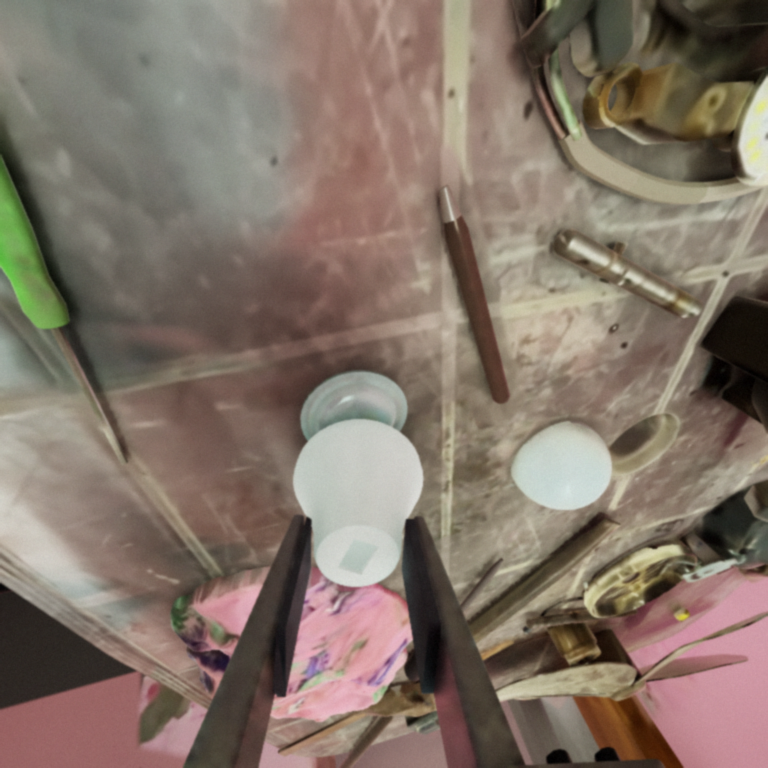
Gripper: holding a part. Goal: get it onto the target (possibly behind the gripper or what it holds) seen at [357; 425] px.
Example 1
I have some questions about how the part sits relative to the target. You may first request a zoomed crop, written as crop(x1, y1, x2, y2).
crop(220, 330, 550, 660)
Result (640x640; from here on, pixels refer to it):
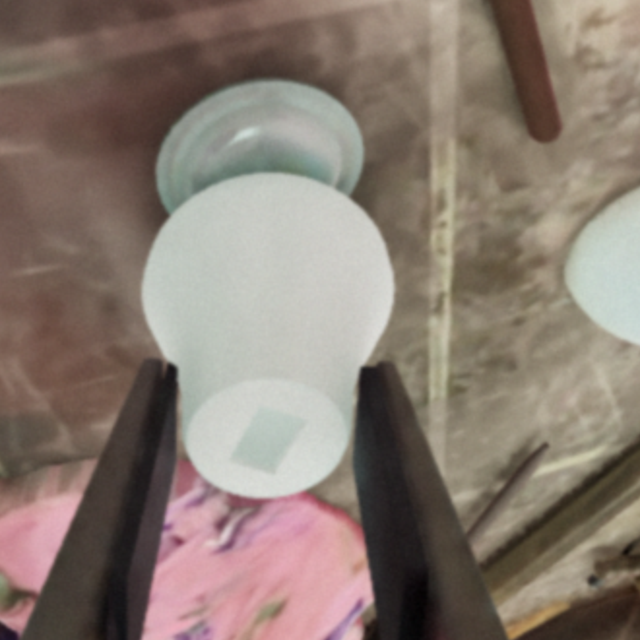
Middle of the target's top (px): x=267, y=185
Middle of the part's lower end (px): x=270, y=276
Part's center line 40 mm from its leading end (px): x=267, y=408
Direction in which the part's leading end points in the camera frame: [-0.06, -0.36, 0.93]
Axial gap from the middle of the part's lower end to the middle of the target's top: 8.8 mm
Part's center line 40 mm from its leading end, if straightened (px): x=305, y=432
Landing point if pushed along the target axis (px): x=264, y=250
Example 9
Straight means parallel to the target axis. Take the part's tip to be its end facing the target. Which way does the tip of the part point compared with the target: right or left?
Right
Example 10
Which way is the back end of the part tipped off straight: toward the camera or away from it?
The back end is tipped toward the camera.
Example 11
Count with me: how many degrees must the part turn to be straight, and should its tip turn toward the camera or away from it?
13 degrees, toward the camera.
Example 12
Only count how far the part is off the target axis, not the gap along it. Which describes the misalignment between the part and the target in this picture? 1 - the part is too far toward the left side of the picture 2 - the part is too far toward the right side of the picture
1
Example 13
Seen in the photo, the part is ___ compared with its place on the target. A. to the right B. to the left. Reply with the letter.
B
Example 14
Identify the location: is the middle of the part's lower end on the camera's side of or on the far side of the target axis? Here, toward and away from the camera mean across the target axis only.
Far side
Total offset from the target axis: 21.4 mm
